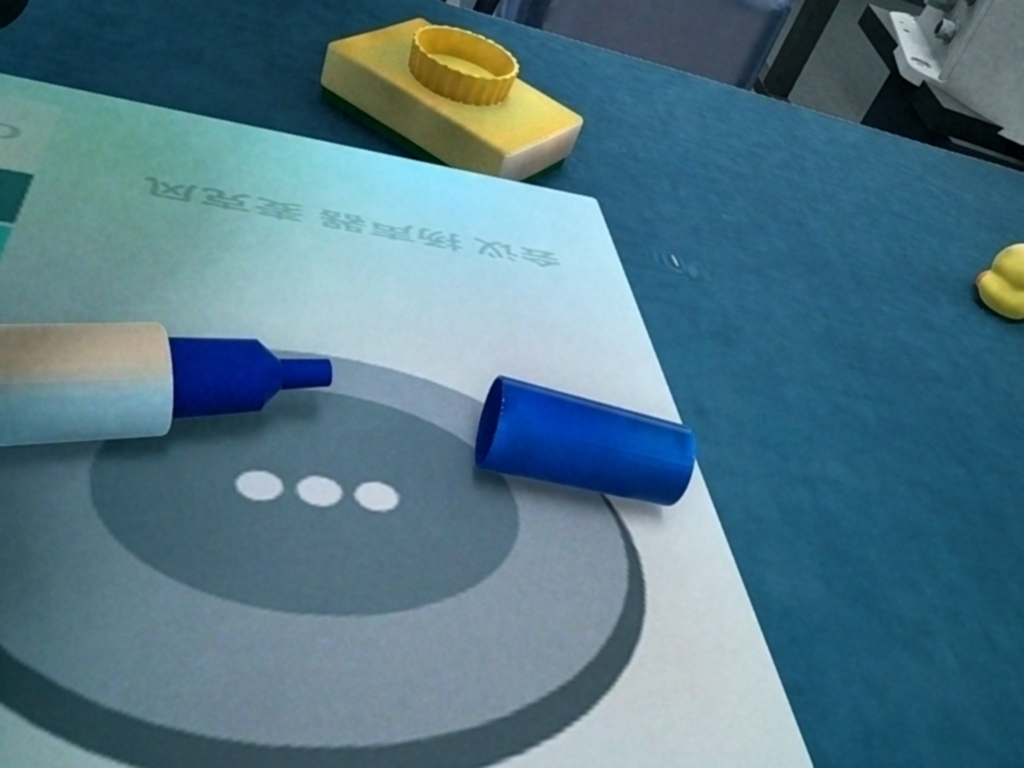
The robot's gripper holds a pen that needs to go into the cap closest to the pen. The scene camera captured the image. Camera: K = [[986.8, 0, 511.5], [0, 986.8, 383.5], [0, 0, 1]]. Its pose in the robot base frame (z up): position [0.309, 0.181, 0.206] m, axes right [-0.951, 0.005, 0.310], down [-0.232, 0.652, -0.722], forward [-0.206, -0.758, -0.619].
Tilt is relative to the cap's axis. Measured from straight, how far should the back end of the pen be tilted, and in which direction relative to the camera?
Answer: 16°, away from the camera

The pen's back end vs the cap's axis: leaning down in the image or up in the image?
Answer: down

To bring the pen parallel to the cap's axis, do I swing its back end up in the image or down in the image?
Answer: up

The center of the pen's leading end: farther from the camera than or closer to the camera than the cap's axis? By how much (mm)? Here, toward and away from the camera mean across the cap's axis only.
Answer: 1.3 mm closer

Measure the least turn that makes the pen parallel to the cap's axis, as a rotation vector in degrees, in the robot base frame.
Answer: [0, -1, -22]

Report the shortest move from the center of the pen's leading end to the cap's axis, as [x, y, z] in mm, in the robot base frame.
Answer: [0.0, 0.0, -2.0]

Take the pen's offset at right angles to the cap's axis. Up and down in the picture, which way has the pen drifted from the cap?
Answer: Up

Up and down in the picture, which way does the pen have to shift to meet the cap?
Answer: Down

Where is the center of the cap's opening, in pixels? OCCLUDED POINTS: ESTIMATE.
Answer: (488, 421)

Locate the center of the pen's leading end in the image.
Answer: (328, 372)

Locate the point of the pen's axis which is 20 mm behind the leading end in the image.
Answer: (180, 378)

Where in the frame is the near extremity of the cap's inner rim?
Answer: (497, 423)

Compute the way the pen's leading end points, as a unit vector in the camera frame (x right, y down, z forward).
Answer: [0.88, -0.04, 0.47]

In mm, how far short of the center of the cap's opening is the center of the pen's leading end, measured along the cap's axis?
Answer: 24.3 mm

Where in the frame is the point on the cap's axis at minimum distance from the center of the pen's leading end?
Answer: (325, 382)

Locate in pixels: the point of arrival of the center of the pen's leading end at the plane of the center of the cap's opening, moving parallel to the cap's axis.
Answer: (492, 411)
